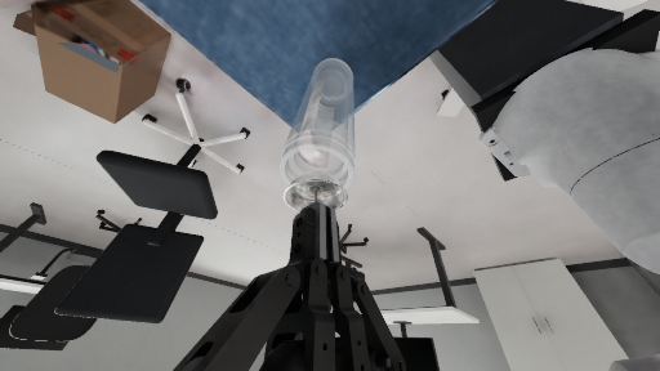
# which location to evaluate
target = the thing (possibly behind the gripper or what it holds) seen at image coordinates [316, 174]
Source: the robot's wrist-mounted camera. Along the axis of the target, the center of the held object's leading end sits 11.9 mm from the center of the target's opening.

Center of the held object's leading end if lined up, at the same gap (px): [314, 185]
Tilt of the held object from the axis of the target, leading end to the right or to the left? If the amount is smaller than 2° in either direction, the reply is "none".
Left
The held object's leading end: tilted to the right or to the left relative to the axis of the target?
Left
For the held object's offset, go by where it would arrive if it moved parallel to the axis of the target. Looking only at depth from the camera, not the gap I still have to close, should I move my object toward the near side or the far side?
Toward the far side.
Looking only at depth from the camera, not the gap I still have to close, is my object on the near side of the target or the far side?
It's on the near side.
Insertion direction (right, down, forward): [0.06, -0.76, 0.64]
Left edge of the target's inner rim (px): [284, 169]
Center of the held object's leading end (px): [315, 183]
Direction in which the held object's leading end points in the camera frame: [-0.04, -0.81, 0.58]
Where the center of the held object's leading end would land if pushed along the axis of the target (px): [317, 172]
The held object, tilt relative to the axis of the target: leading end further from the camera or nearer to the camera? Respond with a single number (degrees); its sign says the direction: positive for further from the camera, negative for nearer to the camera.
-4
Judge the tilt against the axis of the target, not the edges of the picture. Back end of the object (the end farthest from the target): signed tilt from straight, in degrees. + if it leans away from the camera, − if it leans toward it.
4°
